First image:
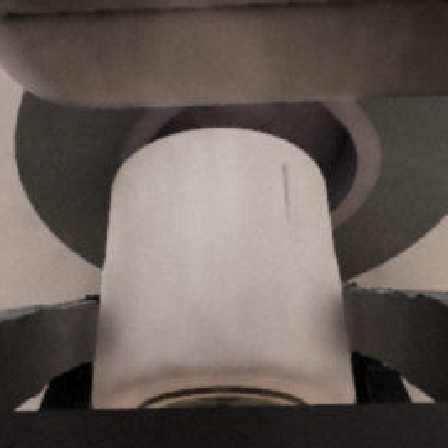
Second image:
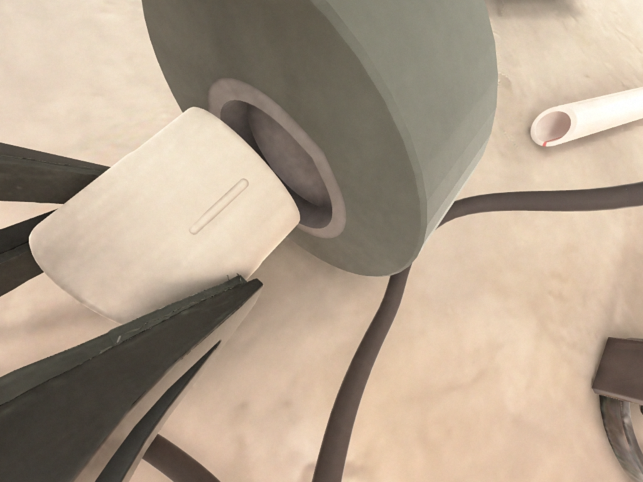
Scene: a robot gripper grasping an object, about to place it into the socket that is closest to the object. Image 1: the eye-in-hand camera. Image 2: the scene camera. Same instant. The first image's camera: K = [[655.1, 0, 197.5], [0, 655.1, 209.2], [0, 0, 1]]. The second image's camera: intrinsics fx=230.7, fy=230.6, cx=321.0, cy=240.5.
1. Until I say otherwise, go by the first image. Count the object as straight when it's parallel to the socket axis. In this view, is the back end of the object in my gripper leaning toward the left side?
Yes
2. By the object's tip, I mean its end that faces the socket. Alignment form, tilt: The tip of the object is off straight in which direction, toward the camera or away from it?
The tip is off straight by 7° toward the camera.
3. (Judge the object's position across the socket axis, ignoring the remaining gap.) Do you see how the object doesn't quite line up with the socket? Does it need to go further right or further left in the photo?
It needs to go further right.
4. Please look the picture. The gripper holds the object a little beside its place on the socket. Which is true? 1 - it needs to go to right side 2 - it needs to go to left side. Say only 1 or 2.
1
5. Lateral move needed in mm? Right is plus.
6.2 mm
